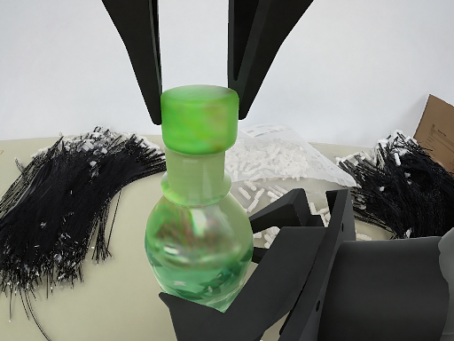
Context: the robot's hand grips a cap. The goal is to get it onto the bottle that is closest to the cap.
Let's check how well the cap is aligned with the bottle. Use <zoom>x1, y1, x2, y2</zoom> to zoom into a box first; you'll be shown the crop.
<zoom>130, 60, 270, 200</zoom>
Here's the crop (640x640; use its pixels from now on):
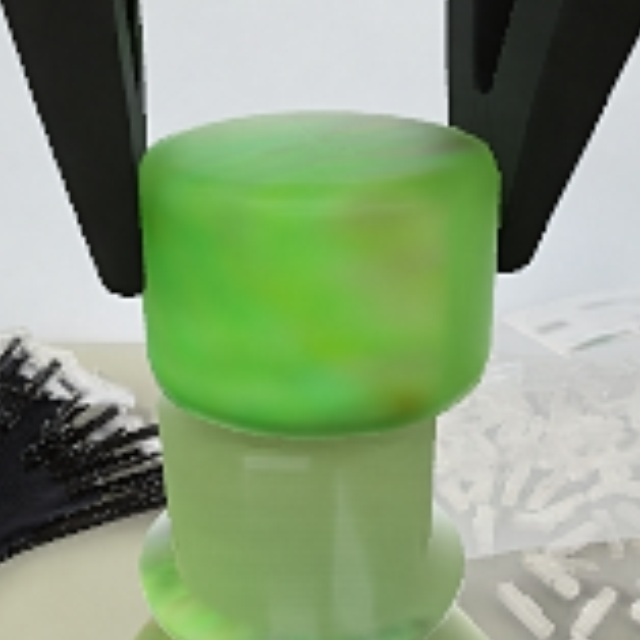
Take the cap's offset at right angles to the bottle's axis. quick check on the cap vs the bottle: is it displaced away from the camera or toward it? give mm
away from the camera, 4.1 mm
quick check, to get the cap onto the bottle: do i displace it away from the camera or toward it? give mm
toward the camera, 4.1 mm
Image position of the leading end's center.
(319, 352)
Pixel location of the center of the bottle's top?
(296, 393)
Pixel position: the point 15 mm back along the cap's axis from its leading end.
(318, 189)
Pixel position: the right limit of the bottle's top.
(438, 393)
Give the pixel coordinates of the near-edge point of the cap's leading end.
(321, 441)
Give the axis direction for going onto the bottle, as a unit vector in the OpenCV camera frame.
[-0.07, 0.82, 0.57]
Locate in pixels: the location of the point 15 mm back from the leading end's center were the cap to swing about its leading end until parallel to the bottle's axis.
(321, 189)
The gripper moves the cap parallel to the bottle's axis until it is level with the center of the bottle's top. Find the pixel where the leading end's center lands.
(319, 371)
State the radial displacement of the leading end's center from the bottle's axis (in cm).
0.45 cm
